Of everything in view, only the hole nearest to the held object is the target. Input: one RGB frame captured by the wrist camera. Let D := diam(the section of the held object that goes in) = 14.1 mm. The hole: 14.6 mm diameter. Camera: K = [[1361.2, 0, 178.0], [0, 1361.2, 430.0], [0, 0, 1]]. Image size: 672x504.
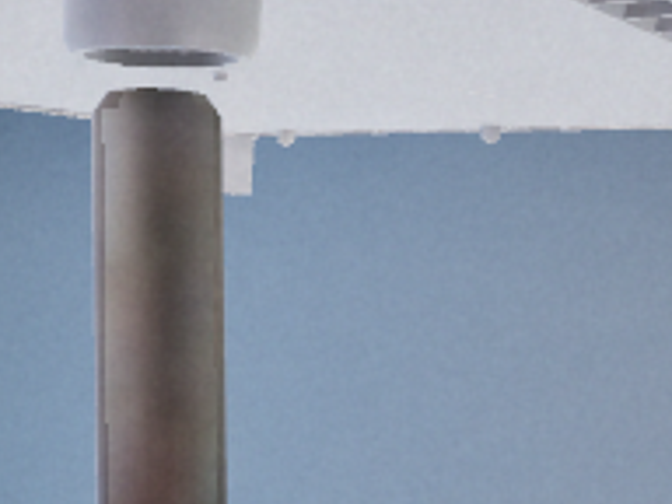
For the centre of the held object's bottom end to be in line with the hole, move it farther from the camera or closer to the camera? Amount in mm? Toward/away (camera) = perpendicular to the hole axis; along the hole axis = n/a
Can't tell exactly from this view: probably between 9.0 mm closer and 4.0 mm farther. I'd look again from closer, or from another side.

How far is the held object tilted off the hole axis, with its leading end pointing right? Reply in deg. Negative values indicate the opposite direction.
0

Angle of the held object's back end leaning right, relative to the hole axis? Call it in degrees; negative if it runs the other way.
0
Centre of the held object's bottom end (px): [156, 92]
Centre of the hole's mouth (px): [161, 58]
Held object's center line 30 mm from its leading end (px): [151, 375]
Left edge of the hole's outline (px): [86, 55]
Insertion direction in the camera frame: [0.03, -0.99, -0.15]
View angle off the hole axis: 83 deg
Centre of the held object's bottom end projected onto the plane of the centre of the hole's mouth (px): [157, 61]
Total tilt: 1 deg
